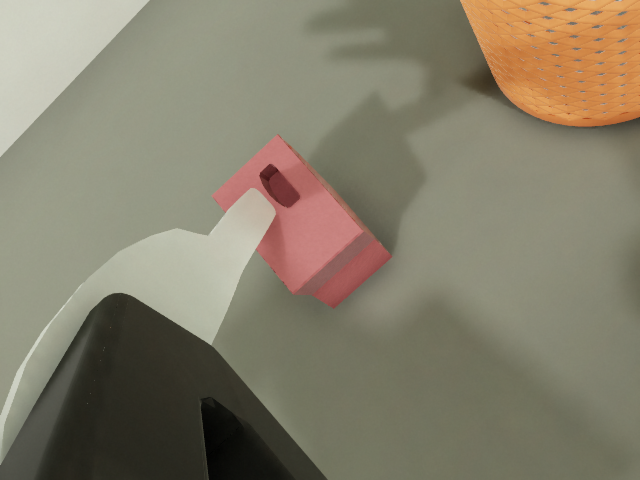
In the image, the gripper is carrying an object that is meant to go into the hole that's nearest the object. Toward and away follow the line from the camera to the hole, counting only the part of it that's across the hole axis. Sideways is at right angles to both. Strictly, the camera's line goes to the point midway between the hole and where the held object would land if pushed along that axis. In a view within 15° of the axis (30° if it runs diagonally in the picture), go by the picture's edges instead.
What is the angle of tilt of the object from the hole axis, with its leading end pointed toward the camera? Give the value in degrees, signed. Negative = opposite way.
-19

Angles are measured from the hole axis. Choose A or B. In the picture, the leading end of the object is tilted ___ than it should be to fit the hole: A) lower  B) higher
B

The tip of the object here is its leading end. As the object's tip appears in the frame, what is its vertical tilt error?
Tip tilted up
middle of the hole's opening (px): (278, 187)
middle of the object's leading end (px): (263, 200)
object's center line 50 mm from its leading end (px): (245, 224)
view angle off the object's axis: 8 degrees
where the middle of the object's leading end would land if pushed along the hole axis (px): (268, 203)
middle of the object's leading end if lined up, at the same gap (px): (272, 183)
